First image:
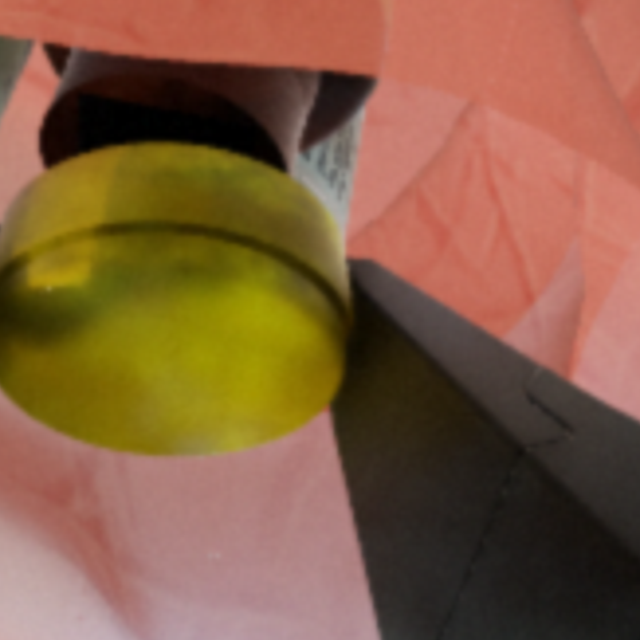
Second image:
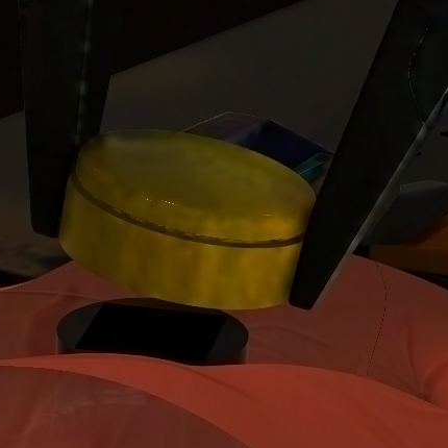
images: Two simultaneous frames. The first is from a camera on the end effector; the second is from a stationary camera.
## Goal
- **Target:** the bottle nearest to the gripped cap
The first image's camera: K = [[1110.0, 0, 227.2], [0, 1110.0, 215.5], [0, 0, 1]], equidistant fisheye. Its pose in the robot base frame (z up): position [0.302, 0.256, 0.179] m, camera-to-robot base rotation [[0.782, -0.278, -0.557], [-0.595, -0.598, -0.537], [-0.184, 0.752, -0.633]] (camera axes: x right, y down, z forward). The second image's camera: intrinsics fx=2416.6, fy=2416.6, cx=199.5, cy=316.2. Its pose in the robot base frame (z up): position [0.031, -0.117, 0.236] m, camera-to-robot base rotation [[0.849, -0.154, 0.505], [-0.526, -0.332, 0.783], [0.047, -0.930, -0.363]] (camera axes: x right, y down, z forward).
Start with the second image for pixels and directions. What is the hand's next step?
Swing the gripped cap's rear end 9 deg left, pivoting on its leading end. Shift the gripped cap 4 mm left. Then guide it straight on.
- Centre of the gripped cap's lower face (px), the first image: (170, 264)
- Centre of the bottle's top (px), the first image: (161, 170)
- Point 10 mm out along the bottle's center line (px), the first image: (142, 233)
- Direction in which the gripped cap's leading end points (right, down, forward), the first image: [0.02, -0.76, 0.65]
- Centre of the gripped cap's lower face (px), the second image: (180, 257)
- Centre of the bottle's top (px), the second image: (152, 331)
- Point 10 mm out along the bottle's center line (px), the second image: (155, 273)
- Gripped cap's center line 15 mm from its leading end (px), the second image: (199, 170)
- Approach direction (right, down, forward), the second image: [-0.05, 0.93, 0.36]
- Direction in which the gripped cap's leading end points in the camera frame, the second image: [-0.21, 0.91, 0.37]
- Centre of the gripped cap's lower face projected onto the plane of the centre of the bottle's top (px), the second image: (176, 335)
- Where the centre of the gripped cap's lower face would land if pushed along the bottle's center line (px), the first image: (194, 178)
